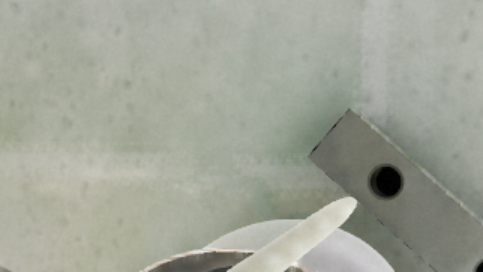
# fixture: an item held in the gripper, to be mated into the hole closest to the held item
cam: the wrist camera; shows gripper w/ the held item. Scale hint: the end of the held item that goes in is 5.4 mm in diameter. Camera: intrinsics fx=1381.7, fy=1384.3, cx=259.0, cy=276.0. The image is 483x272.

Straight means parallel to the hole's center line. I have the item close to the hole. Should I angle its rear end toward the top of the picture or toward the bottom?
Top
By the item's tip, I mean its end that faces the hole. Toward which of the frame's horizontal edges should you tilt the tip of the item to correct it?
Toward the bottom edge
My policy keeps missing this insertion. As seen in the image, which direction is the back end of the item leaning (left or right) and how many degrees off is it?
Left, 7.7 degrees
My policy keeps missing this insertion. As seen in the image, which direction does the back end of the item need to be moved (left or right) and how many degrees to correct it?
Right, 7.7 degrees
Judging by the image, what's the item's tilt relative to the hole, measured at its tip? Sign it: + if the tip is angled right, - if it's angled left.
7.7°
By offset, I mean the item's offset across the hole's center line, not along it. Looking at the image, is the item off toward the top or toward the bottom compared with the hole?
It's off toward the bottom of the image.
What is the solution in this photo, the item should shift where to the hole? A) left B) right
B
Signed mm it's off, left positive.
1.6 mm
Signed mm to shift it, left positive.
-1.6 mm
